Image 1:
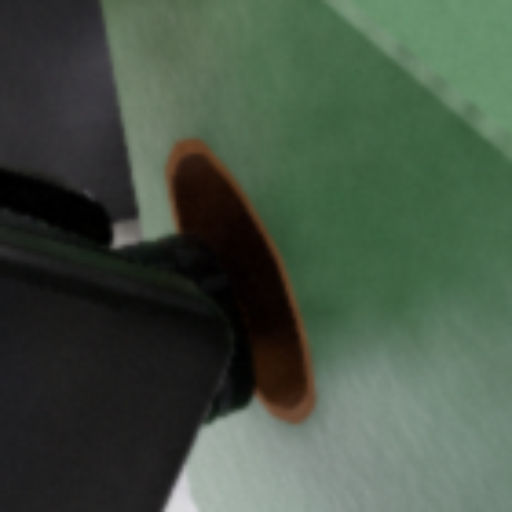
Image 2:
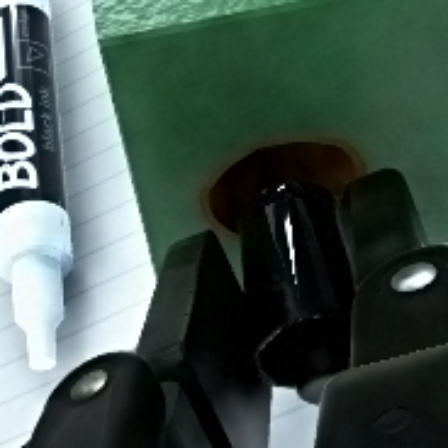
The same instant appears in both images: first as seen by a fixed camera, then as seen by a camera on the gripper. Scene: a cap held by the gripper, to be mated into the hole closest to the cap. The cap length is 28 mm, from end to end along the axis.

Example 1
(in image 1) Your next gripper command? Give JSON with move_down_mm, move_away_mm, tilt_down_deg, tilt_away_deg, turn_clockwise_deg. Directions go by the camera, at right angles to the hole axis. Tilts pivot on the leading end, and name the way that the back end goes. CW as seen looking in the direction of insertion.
{"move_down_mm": -2.0, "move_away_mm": -1.8, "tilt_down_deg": 4, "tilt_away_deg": 2, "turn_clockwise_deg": 0}

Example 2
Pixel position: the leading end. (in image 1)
(217, 318)

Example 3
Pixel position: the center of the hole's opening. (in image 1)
(236, 282)

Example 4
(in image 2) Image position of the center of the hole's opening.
(283, 191)

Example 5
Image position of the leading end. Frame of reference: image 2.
(288, 214)

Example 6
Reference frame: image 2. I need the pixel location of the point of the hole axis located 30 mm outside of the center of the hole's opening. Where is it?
(338, 385)

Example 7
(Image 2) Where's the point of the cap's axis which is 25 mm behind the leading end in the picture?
(326, 367)

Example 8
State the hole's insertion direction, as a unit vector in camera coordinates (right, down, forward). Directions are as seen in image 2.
[-0.13, -0.75, 0.65]

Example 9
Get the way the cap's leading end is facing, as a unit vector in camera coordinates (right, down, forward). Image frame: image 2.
[-0.09, -0.71, 0.70]

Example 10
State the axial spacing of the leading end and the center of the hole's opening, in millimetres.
2.1 mm

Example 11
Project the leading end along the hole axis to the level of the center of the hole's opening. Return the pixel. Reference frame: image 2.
(285, 202)

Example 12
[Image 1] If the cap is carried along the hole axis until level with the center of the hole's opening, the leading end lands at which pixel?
(240, 308)
